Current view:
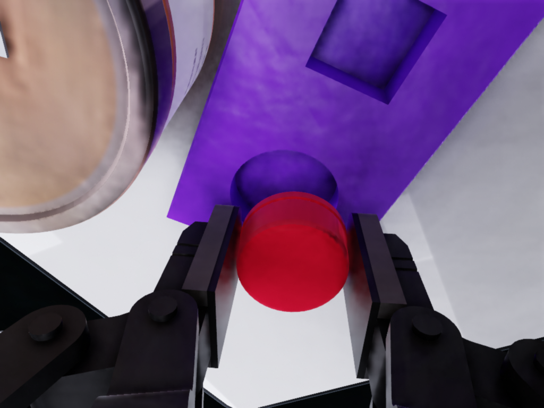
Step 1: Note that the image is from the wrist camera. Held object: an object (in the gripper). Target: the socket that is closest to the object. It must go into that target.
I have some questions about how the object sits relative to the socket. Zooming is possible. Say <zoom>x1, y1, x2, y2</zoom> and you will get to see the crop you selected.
<zoom>190, 100, 430, 340</zoom>
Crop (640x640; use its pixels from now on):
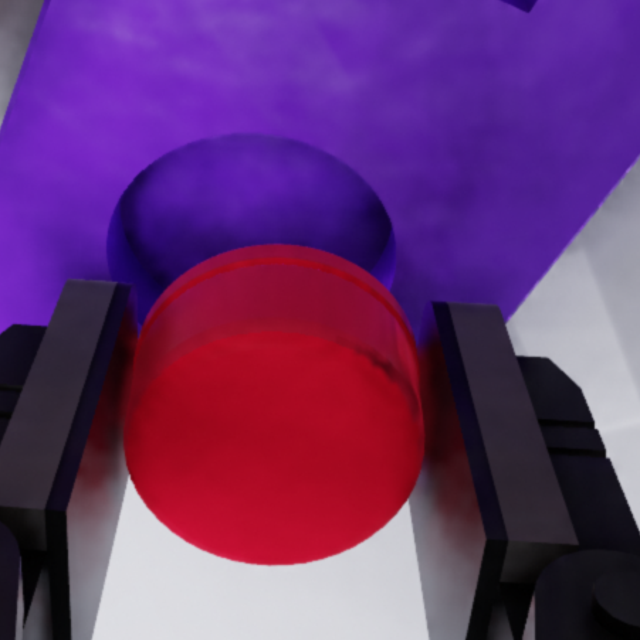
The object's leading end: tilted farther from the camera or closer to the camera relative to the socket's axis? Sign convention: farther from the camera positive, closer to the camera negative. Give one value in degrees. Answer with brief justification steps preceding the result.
If it were straight, the object would be seen about 43° from end-on
It's seen about 34° from end-on
Its tail end leans 43 - 34 = 9° closer to the camera, so its leading end points farther from the camera
Answer: +9
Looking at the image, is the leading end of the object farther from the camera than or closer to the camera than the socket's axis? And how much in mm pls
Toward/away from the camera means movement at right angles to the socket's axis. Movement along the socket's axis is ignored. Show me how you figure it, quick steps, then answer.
Leading end at (275, 369), socket at (249, 261)
Gap along the axis ≈ 11.8 mm
Pushed straight in, it lands at (280, 299)
Its miss has a component of 35.5 px farther from the camera
Scale that way ≈ 6.89 px/mm
Offset = 35.5 / 6.89 = 5.2 mm
Answer: farther, 5.2 mm
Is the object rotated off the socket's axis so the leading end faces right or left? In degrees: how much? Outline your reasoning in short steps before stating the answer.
Leading end at (275, 369)
10 mm back along its center line: (272, 426)
If it were straight, that would be at (269, 437)
The difference has a component of 1.4 px right
At about 10.12 px/mm, that's 1.4 / 10.12 = 0.1 mm
Its tail end leans asin(0.1 / 10) = 1° that way, so its leading end points left
Answer: left, 1°
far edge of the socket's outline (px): (240, 369)
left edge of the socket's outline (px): (102, 247)
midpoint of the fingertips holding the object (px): (274, 402)
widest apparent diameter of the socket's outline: 290 px
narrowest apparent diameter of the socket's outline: 235 px
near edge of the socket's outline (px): (260, 133)
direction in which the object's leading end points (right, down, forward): [0.07, -0.49, 0.87]
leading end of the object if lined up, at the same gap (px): (241, 329)
